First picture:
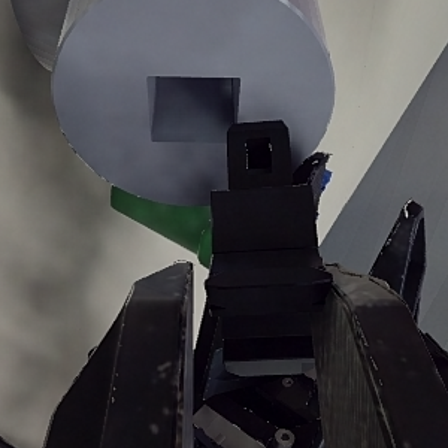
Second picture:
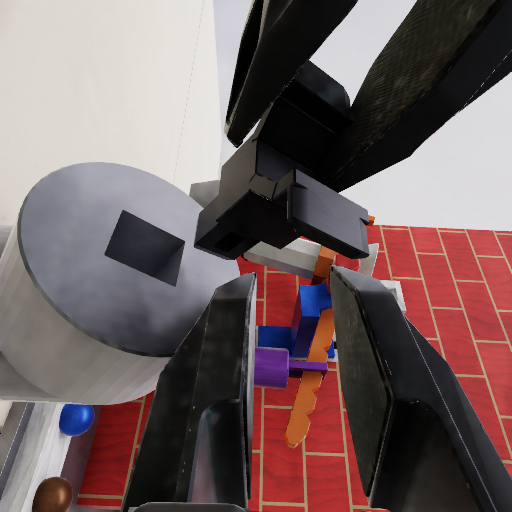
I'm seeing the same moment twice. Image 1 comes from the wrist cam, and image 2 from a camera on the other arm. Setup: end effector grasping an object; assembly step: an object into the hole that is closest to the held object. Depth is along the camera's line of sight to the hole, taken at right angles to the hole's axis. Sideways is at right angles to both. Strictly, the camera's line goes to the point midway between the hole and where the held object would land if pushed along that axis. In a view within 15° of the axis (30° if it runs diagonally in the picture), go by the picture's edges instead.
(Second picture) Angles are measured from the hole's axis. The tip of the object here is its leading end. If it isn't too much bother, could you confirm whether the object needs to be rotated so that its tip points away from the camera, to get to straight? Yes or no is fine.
No
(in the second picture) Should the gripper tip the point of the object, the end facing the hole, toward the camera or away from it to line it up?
Toward the camera
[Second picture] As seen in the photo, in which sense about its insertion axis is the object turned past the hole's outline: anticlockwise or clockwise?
anticlockwise
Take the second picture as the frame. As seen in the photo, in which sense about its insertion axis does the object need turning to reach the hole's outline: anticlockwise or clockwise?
clockwise
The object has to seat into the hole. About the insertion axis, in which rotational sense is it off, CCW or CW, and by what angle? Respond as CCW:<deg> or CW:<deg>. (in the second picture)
CCW:7
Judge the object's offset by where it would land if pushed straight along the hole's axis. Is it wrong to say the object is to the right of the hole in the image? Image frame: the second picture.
No
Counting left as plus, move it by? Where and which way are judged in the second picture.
11.5 mm
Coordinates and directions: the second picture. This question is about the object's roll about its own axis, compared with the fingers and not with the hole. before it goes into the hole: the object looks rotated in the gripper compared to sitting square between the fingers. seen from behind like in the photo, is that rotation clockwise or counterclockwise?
counterclockwise
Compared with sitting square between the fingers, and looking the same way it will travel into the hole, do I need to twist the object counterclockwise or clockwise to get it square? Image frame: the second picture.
clockwise
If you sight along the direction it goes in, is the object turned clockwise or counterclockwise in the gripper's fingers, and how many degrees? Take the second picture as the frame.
Counterclockwise, 7 degrees
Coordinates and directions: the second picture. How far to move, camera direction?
6.6 mm toward the camera.
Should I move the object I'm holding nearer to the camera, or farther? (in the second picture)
I should move it nearer.
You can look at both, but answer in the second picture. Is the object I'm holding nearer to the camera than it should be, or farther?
It's farther than it should be.
